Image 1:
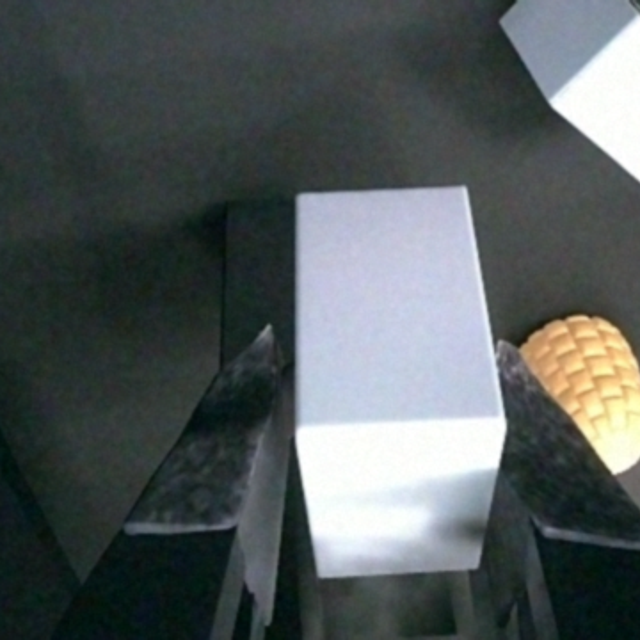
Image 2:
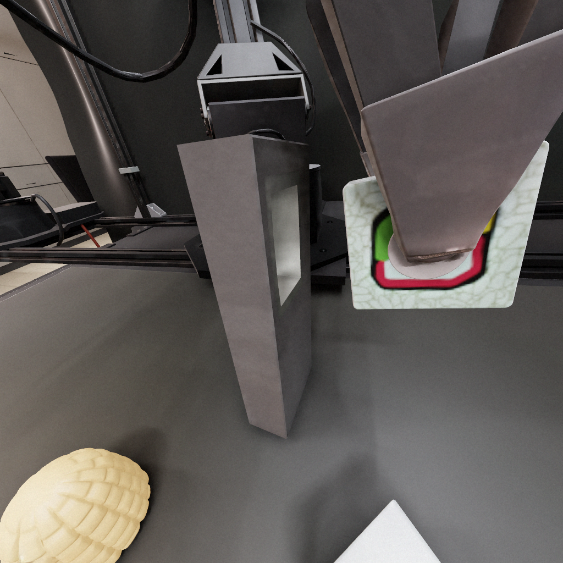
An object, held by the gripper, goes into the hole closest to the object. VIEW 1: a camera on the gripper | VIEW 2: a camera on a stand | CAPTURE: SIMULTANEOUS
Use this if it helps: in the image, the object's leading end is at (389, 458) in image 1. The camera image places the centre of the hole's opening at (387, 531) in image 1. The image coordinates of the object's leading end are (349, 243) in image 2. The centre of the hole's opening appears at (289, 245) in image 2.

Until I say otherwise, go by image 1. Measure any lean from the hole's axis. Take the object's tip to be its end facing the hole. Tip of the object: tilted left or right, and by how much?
Right by 3°
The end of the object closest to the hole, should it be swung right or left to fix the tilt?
It should be swung left.
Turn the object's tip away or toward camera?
toward
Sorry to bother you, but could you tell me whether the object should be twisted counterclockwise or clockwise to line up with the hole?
Counterclockwise
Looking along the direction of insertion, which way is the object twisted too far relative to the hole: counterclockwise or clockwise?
clockwise
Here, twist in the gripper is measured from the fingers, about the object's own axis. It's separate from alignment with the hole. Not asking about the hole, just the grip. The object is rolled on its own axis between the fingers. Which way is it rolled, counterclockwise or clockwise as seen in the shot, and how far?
Counterclockwise, 3°
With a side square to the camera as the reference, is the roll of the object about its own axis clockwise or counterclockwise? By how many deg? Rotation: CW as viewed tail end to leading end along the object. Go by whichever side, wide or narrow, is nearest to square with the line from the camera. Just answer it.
Counterclockwise, 4°
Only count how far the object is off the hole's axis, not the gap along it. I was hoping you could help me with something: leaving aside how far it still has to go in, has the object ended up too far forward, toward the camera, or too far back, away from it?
forward
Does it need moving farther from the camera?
Yes.
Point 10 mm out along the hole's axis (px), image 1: (391, 492)
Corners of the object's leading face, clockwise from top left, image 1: (314, 361), (450, 355), (478, 573), (317, 582)
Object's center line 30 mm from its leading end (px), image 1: (389, 328)
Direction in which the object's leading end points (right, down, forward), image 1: [0.02, 0.62, 0.79]
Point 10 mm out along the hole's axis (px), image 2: (317, 247)
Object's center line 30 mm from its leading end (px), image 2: (470, 229)
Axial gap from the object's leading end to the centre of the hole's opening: 20 mm
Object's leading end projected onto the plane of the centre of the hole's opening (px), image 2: (289, 240)
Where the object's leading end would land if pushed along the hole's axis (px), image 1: (381, 539)
